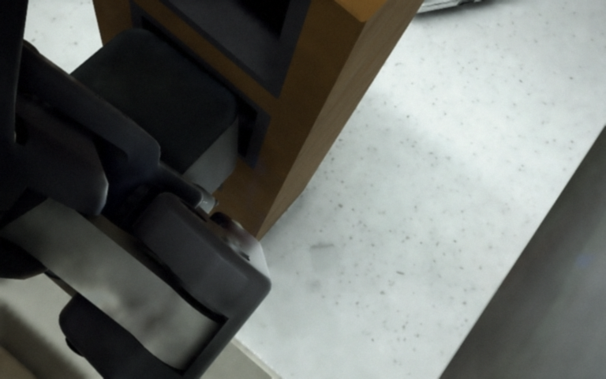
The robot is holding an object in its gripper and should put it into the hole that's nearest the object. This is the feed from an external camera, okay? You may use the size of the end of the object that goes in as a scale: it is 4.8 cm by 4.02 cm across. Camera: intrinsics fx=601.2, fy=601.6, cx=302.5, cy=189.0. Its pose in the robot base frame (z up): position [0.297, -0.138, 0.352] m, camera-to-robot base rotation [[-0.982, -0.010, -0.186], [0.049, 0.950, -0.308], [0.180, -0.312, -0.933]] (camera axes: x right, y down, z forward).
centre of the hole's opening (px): [197, 92]
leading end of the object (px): [195, 93]
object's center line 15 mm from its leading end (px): [165, 121]
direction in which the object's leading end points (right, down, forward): [0.62, -0.70, 0.36]
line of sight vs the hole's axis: 69 degrees
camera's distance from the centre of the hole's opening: 21.4 cm
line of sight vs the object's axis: 70 degrees
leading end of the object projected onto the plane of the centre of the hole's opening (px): [197, 91]
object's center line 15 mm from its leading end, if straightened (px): [165, 121]

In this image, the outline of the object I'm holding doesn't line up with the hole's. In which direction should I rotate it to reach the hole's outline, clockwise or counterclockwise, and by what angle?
Clockwise, 5°.

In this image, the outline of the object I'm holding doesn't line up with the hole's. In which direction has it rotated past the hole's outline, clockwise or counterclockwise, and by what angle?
Counterclockwise, 5°.

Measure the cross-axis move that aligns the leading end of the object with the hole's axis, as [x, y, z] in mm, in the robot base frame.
[-0.1, 0.1, -0.4]

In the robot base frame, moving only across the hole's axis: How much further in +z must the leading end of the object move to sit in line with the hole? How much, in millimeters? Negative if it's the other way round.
0

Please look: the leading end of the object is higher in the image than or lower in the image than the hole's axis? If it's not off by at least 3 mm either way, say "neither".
neither

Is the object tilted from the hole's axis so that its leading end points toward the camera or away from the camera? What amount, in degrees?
0 degrees

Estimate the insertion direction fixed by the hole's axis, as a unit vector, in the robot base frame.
[-0.66, -0.75, 0.00]
